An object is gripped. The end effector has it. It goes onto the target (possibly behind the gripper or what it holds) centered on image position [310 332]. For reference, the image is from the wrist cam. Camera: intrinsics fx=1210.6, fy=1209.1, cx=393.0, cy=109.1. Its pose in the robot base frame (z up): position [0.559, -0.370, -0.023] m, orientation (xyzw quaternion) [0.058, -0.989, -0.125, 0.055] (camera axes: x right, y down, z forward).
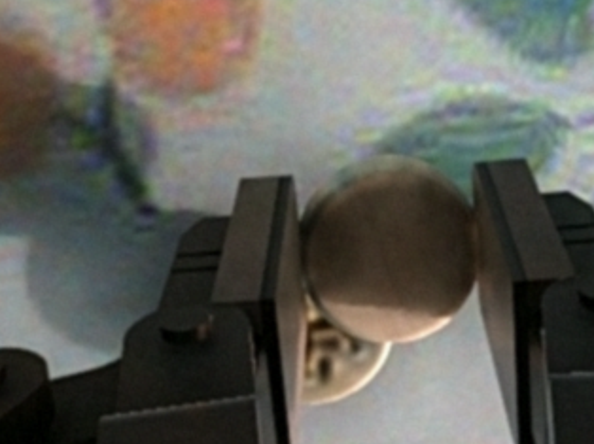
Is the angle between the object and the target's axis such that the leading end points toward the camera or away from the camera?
away
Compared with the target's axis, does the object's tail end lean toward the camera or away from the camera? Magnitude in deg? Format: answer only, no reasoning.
5° toward
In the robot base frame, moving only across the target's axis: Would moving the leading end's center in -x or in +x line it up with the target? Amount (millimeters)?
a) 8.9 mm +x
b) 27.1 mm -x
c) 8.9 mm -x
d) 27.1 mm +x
a
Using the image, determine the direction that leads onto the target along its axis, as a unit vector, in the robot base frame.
[0.00, 0.00, -1.00]
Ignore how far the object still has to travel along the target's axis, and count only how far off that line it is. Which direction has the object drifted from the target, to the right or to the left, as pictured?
It has drifted to the right.
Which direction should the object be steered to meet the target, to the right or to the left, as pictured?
It should be steered to the left.
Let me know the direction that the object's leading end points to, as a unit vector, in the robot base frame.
[-0.08, 0.07, -0.99]
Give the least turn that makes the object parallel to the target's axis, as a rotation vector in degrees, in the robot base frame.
[-4, -5, 0]
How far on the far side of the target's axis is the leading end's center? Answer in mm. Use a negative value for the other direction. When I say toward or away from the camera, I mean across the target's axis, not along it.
-13.6
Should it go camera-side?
No.
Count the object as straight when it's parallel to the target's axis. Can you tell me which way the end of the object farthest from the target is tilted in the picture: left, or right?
Left
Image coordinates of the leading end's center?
(387, 237)
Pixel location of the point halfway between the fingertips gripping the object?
(389, 257)
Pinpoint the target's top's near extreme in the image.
(298, 254)
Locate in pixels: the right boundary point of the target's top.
(393, 319)
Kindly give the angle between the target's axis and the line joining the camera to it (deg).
25
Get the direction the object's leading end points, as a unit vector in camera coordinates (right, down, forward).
[-0.02, -0.17, 0.98]
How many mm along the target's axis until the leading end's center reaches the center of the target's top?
2.7 mm
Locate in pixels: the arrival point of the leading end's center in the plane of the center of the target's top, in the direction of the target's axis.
(386, 230)
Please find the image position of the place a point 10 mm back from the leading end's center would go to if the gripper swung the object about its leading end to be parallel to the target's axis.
(394, 264)
